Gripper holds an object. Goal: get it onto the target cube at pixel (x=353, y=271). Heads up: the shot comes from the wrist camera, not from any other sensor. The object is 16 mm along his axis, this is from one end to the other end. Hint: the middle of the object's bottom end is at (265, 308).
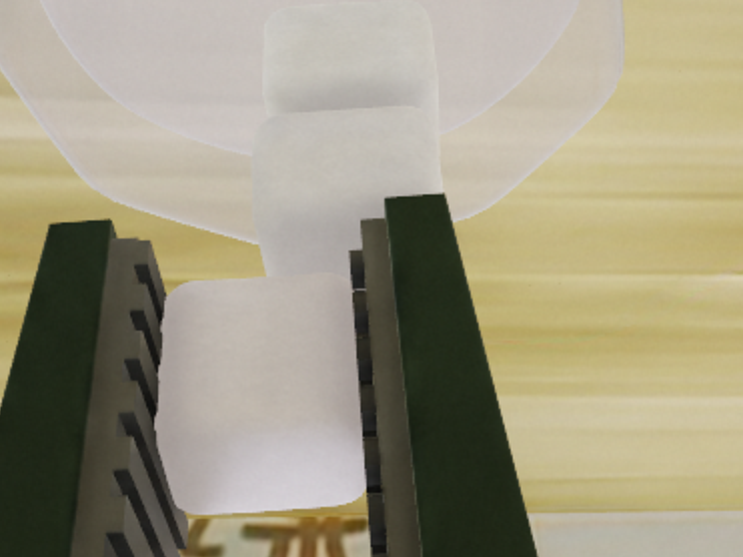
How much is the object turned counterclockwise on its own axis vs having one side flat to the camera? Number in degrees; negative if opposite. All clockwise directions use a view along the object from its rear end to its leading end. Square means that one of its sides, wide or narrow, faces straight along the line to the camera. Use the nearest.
4
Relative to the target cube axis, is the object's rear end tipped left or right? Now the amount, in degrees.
Right, 1 degree
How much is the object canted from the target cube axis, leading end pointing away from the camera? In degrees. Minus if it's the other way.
3
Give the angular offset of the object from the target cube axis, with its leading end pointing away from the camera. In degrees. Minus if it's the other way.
3
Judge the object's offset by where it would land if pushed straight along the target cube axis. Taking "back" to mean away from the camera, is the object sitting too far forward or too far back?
too far back
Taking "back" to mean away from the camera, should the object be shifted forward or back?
forward
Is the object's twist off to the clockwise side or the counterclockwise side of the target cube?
clockwise
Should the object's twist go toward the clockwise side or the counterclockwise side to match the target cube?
counterclockwise
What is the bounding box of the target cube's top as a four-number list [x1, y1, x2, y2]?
[255, 213, 440, 322]
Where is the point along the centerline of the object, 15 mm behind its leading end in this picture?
(266, 470)
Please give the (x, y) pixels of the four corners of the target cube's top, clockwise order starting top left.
(255, 225), (440, 213), (439, 311), (277, 322)
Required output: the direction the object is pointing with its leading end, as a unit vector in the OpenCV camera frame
[-0.07, -0.75, 0.66]
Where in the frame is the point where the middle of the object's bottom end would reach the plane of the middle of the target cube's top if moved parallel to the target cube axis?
(265, 284)
